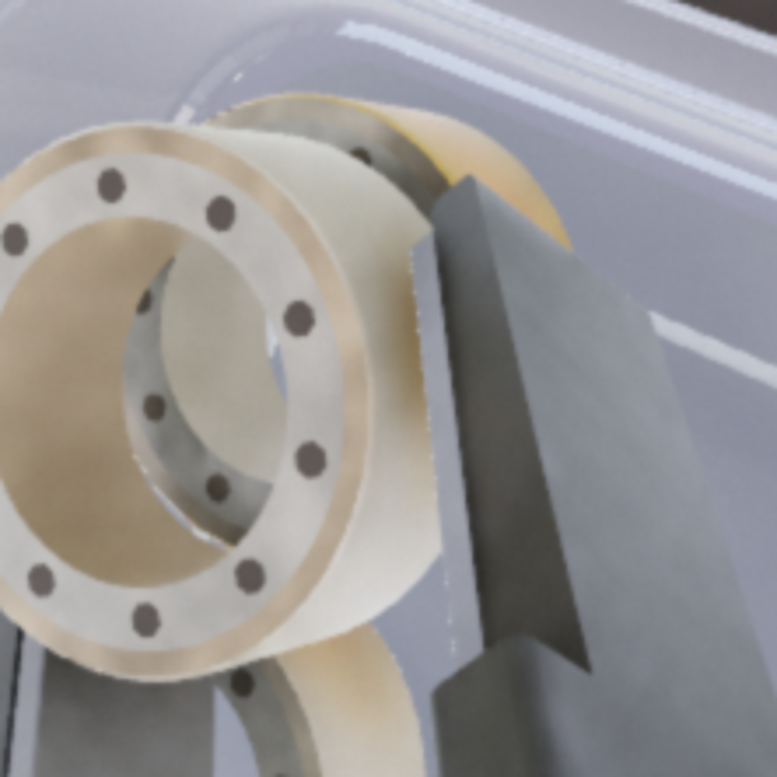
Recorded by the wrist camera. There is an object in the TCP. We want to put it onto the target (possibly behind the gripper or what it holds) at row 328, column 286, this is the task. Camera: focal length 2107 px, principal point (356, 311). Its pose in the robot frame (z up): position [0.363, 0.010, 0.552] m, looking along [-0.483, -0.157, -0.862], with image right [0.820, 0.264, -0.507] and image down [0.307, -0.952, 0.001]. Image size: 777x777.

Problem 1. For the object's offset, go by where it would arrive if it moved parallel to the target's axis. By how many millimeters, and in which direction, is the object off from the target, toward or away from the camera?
5.4 mm toward the camera
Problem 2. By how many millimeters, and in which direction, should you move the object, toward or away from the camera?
5.4 mm away from the camera
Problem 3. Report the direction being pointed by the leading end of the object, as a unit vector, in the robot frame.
[-0.02, 0.02, -1.00]
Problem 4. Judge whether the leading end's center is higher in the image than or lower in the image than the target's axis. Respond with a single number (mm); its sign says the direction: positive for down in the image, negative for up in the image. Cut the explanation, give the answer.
5.0
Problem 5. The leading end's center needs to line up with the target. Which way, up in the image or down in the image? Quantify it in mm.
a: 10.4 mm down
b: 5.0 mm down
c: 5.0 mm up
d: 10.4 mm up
c
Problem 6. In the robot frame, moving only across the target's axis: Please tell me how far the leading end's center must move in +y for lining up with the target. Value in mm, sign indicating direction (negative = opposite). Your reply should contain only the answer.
2.8
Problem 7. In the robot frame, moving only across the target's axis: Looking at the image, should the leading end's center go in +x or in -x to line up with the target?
-x
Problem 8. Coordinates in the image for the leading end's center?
(260, 389)
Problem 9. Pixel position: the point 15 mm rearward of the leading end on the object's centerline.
(151, 400)
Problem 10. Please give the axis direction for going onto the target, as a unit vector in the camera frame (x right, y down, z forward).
[0.51, 0.00, 0.86]
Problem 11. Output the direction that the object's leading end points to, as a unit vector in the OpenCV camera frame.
[0.50, -0.02, 0.87]
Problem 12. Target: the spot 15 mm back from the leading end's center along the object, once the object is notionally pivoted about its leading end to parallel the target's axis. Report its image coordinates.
(149, 395)
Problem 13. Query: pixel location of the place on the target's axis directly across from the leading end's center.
(202, 329)
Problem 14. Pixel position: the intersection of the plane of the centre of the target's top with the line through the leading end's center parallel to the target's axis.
(341, 384)
